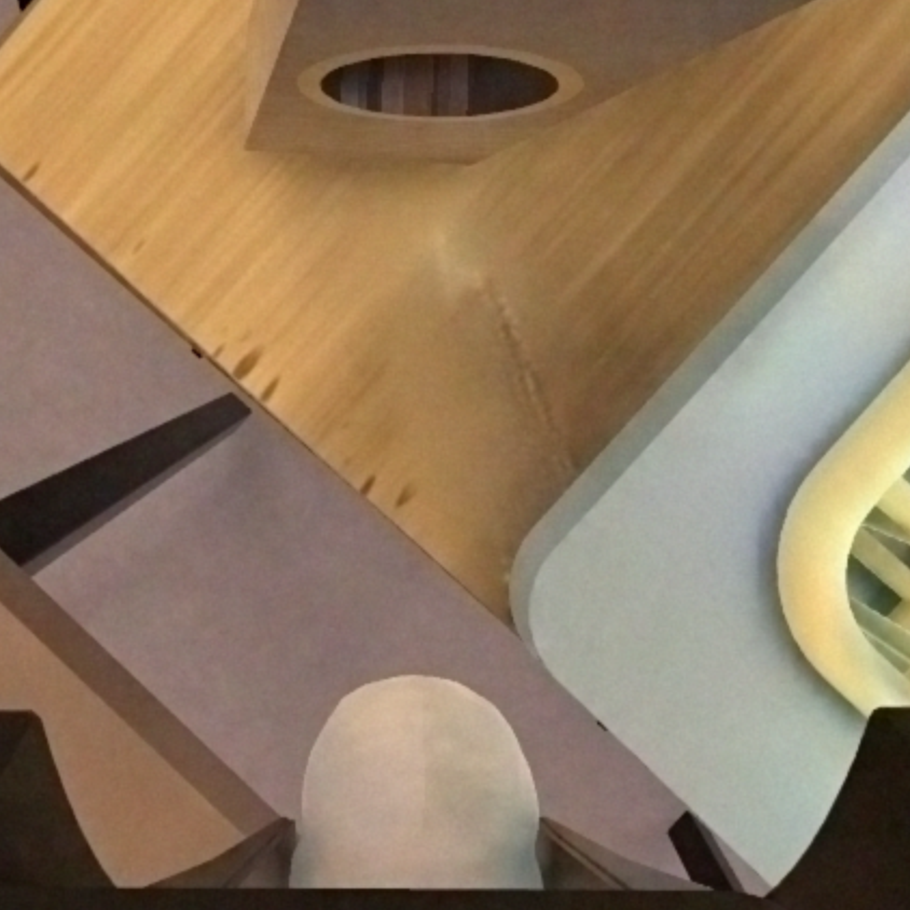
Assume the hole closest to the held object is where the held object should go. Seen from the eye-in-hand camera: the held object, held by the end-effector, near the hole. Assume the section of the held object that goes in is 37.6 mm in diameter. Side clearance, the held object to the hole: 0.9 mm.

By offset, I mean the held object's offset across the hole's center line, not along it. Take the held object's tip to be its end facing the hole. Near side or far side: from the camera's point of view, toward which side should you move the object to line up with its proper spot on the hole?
Far side
